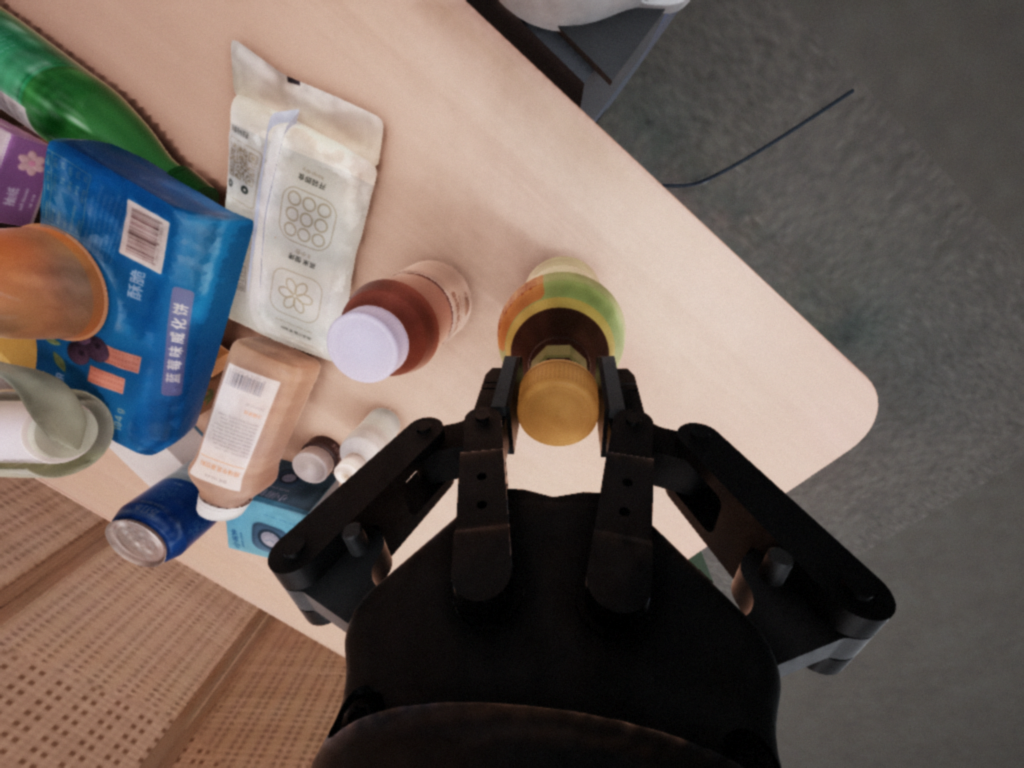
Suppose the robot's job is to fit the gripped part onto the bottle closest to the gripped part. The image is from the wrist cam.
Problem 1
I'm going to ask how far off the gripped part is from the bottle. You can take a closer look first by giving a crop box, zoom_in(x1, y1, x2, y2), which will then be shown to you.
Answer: zoom_in(490, 330, 610, 450)
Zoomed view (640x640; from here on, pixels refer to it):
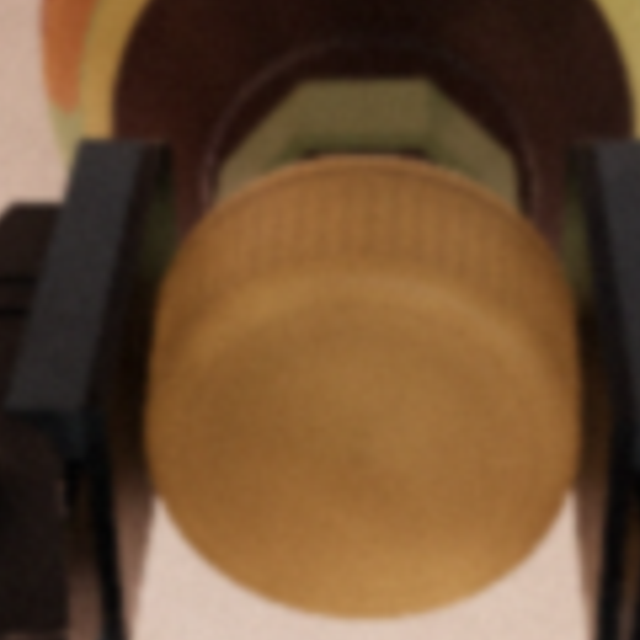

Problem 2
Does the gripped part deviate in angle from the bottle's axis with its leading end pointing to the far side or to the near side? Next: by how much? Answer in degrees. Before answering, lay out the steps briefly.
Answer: If it were straight, the gripped part would be seen about 25° from end-on
It's seen about 31° from end-on
Its tail end leans 31 - 25 = 6° to the far side, so its leading end points to the near side
=> near side, 6°

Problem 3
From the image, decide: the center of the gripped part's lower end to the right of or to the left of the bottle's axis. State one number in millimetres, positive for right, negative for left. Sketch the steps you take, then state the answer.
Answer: Leading end at [363, 335], bottle at [365, 275]
Gap along the axis ≈ 10.7 mm
Pushed straight on, it lands at [365, 279]
Its miss has a component of 0.3 px right
Scale that way ≈ 12.46 px/mm
Offset = 0.3 / 12.46 = 0.0 mm
=> 0.0
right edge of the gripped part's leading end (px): [576, 342]
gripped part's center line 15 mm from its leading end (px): [360, 445]
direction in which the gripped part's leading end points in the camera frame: [0.12, -0.50, 0.86]
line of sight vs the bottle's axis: 23°
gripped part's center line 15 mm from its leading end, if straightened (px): [361, 425]
